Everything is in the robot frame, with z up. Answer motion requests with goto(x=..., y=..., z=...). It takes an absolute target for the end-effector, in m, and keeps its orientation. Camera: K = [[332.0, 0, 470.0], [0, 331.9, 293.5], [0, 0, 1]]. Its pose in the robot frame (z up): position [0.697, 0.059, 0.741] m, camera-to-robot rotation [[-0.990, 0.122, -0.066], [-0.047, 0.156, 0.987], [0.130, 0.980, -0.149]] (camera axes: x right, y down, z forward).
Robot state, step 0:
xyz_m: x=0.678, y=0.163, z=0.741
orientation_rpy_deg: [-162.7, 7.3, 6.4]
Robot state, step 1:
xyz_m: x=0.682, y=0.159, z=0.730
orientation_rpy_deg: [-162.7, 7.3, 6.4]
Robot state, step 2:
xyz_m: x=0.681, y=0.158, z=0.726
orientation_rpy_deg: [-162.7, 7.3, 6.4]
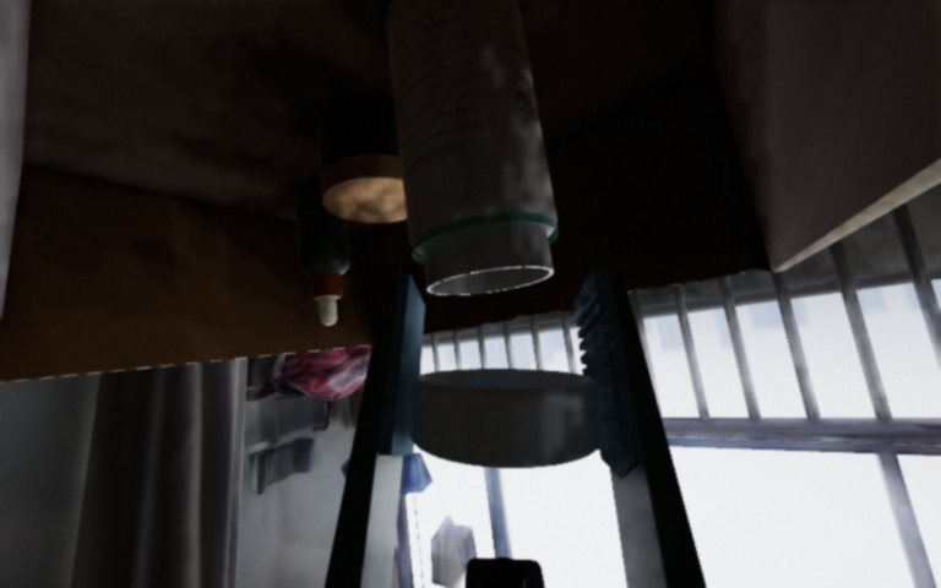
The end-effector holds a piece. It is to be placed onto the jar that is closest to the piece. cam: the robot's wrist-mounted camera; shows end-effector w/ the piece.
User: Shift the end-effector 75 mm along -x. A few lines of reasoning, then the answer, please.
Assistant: Now at x=0.681, y=0.158, z=0.726
Move by x=-0.075, y=0.000, z=0.000
x: 0.681 - 0.075 = 0.606
y: 0.158 + 0.000 = 0.158
z: 0.726 + 0.000 = 0.726
So: goto(x=0.606, y=0.158, z=0.726)
